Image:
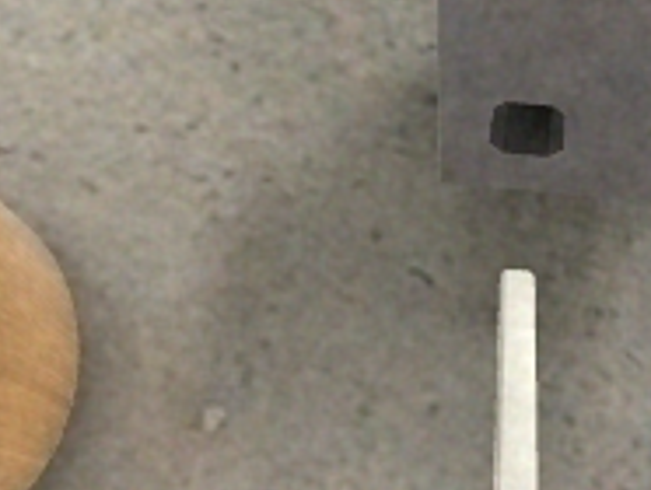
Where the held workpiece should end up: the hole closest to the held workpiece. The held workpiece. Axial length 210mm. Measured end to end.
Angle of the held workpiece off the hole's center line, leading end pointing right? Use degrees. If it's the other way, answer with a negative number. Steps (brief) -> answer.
Leading end at [516, 276]
20 mm back along its center line: [516, 394]
If it were straight, that would be at [506, 392]
The difference has a component of 9.7 px right
At about 7.6 px/mm, that's 9.7 / 7.6 = 1.3 mm
Its rear end leans asin(1.3 / 20) = 4° that way, so its leading end points left
So: -4
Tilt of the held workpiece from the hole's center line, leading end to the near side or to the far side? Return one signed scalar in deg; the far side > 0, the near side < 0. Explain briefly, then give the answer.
If it were straight, the held workpiece would be seen about 51° from end-on
It's seen about 52° from end-on
Its rear end leans 52 - 51 = 1° to the far side, so its leading end points to the near side
So: -1
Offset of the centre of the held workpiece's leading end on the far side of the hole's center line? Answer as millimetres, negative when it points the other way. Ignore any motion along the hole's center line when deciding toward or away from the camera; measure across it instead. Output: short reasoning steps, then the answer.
Leading end at [516, 276], hole at [527, 129]
Gap along the axis ≈ 24.1 mm
Pushed straight in, it lands at [526, 155]
Its miss has a component of 25.8 px to the far side
Scale that way ≈ 4.57 px/mm
Offset = 25.8 / 4.57 = 5.6 mm
So: 5.6
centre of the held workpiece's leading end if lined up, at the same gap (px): [517, 250]
